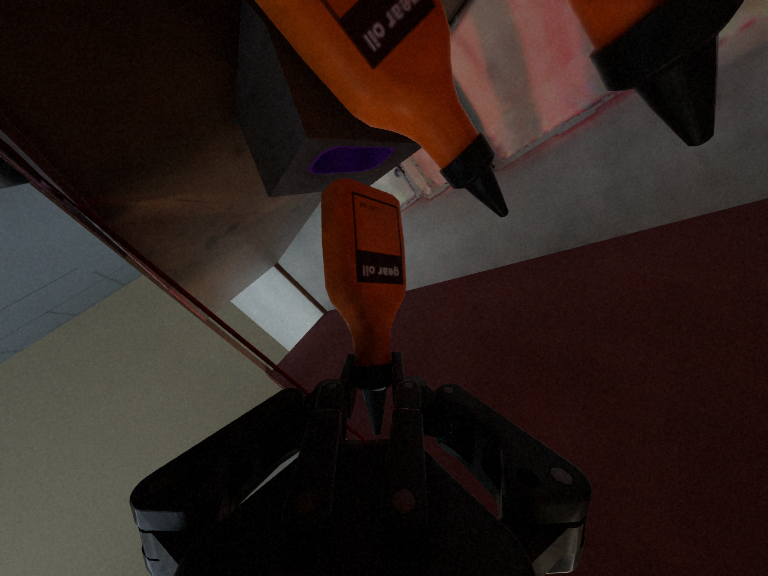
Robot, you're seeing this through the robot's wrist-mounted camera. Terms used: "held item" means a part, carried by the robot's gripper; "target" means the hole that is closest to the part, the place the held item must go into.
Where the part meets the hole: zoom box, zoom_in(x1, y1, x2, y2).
zoom_in(160, 50, 600, 490)
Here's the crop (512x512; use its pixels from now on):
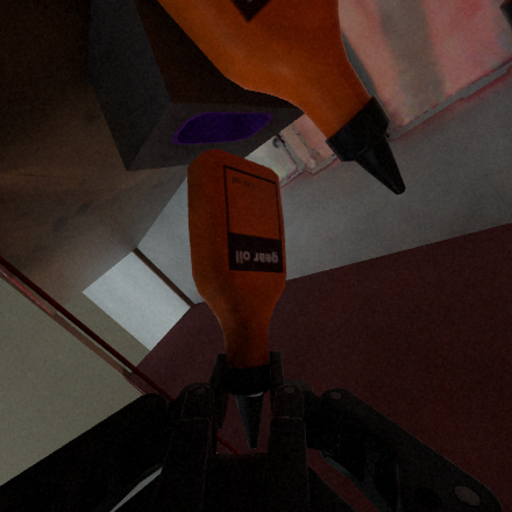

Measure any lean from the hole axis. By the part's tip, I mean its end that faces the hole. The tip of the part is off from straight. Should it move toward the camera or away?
toward

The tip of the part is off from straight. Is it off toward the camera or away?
away

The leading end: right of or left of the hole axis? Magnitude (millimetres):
Left, 2.3 mm

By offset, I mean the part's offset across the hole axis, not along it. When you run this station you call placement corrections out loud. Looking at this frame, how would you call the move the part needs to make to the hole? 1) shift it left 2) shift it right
2

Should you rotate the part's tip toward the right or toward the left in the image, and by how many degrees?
Toward the left, 14°
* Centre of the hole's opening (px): [225, 128]
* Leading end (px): [235, 169]
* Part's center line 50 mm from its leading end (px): [240, 248]
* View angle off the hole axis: 70°
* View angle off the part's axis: 61°
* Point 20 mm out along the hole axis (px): [236, 162]
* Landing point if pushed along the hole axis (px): [222, 131]
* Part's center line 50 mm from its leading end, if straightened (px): [261, 246]
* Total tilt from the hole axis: 22°
